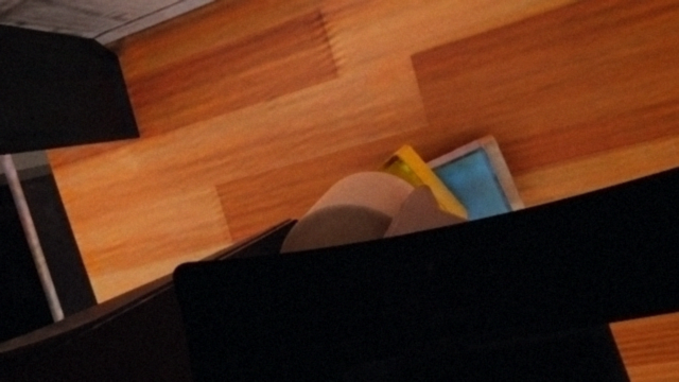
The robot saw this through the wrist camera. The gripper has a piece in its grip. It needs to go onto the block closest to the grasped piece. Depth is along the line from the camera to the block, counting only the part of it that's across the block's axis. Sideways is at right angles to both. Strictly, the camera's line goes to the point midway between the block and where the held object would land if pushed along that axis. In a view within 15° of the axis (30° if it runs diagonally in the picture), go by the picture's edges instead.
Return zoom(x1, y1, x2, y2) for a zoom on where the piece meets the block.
zoom(230, 32, 580, 382)
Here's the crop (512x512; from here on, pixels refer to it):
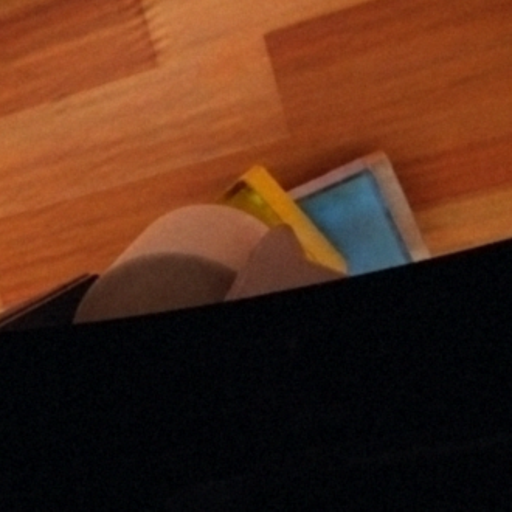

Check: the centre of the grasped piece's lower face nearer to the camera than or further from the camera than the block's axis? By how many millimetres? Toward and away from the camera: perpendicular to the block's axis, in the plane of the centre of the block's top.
nearer, 2 mm

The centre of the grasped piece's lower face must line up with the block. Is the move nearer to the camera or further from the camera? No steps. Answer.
further

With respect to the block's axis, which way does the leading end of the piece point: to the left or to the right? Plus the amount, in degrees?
left, 3 degrees
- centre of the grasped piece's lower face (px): (210, 288)
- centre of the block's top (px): (234, 289)
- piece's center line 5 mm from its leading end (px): (205, 298)
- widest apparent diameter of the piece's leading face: 176 px
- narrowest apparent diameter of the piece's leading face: 164 px
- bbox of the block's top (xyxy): [124, 175, 351, 396]
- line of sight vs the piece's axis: 20 degrees
